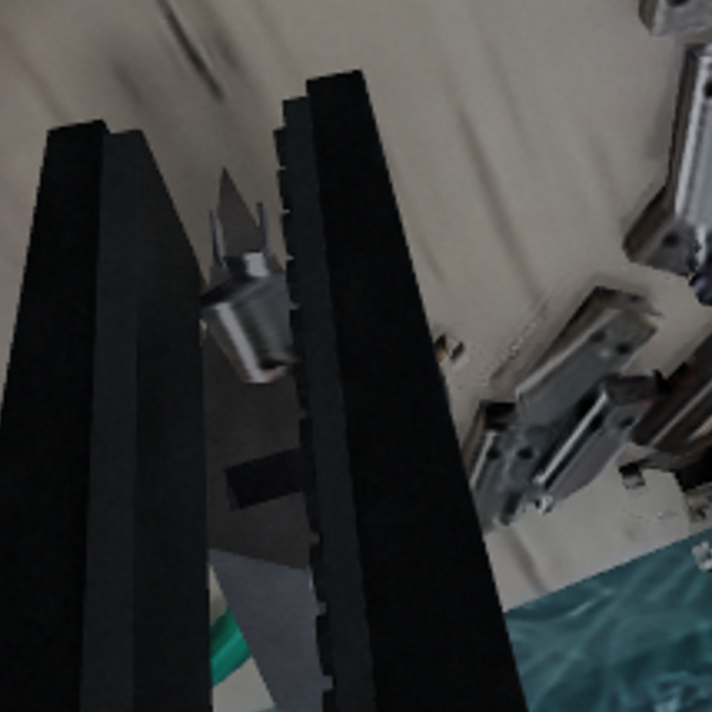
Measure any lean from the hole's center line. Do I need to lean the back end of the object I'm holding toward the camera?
No.

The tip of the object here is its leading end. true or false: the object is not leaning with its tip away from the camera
false

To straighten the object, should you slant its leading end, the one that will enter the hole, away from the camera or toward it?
toward

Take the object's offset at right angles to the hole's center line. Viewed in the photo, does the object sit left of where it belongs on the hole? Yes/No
No

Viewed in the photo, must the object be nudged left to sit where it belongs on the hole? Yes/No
Yes

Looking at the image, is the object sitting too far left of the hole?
No

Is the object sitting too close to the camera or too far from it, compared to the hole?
Too far

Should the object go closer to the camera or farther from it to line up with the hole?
Closer

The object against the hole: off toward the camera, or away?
away

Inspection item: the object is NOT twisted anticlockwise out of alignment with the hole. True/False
True

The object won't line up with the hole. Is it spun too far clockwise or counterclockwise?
It's spun 6° too far clockwise.
